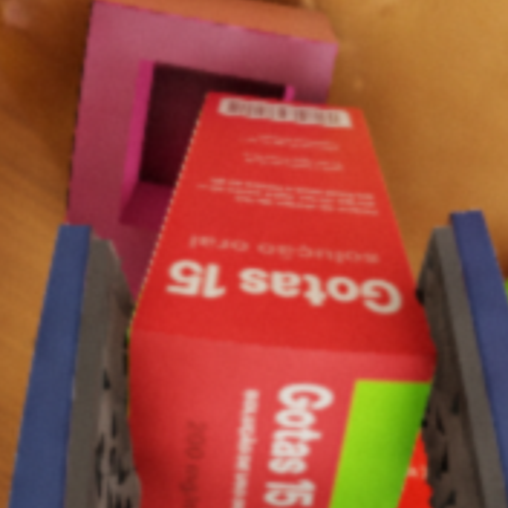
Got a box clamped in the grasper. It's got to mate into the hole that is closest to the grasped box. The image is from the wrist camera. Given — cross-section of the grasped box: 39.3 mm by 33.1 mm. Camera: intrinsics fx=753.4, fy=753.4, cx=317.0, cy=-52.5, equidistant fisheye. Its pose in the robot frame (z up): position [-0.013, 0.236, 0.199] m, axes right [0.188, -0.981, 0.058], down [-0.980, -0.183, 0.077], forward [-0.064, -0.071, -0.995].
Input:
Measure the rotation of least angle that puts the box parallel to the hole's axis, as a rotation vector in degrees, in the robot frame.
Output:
[1, 2, 0]
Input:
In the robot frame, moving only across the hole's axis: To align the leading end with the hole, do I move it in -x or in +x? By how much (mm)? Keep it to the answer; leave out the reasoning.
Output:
+x, 2 mm
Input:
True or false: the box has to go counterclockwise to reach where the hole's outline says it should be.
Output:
False.
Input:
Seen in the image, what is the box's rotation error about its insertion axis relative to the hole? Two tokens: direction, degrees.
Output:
anticlockwise 4
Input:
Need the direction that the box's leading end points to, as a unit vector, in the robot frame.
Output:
[0.03, -0.01, -1.00]
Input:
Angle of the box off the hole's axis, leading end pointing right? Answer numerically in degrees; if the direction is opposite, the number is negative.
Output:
1
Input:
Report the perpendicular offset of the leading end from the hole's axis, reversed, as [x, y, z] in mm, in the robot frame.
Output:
[2.2, 16.5, 0.0]
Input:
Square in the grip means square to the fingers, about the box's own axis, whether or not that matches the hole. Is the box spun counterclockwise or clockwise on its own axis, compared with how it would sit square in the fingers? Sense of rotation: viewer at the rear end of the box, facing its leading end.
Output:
Clockwise
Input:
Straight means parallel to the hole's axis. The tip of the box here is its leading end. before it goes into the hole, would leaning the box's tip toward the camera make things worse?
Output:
yes
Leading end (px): [274, 183]
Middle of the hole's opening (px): [202, 158]
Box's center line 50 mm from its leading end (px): [271, 307]
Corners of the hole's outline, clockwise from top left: [140, 58], [294, 86], [263, 250], [117, 223]
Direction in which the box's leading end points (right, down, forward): [-0.04, -0.10, 0.99]
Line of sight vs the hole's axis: 21°
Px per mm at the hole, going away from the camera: 4.2
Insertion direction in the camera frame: [-0.06, -0.08, 1.00]
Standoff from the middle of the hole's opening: 1 mm
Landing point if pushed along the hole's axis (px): [274, 180]
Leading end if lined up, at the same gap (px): [202, 161]
